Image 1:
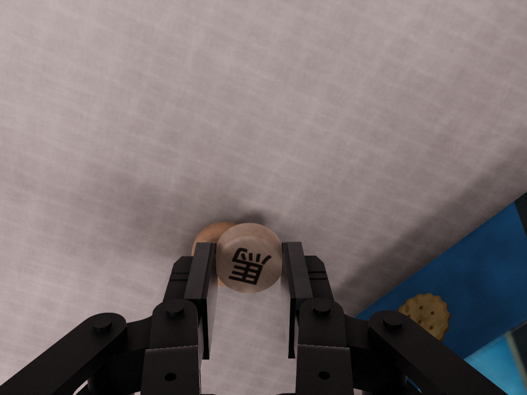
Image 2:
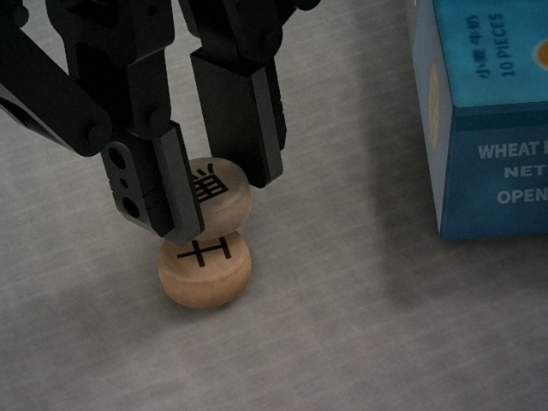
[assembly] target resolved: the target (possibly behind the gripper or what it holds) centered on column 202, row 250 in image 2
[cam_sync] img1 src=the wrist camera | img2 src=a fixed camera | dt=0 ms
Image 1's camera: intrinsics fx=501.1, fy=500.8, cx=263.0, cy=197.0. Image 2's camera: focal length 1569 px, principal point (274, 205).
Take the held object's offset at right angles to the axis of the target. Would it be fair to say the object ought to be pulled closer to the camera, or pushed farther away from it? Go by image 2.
pulled
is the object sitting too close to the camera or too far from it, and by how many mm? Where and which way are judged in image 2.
too far from the camera, 11.8 mm
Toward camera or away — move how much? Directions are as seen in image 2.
11.8 mm toward the camera.
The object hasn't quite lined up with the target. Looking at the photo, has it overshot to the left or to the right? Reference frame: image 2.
It has overshot to the right.
